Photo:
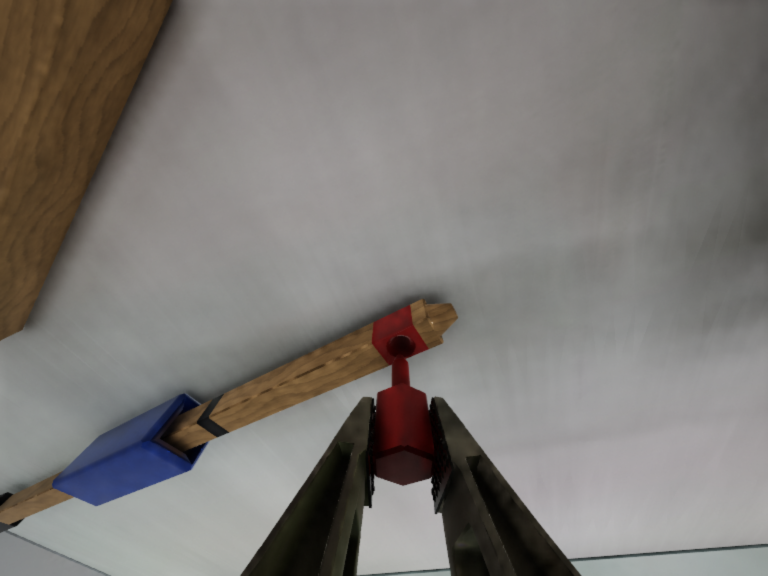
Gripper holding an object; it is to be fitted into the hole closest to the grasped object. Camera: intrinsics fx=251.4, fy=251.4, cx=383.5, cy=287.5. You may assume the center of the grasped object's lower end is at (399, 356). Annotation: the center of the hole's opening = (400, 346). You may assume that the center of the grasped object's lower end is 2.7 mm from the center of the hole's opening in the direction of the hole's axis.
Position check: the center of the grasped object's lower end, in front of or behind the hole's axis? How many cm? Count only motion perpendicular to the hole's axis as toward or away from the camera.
behind, 0.3 cm
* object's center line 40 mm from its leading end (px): (403, 453)
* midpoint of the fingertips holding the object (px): (402, 408)
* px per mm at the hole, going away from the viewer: 1.8
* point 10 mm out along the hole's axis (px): (401, 363)
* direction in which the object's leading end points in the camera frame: [0.03, -0.46, 0.89]
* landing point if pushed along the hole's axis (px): (399, 352)
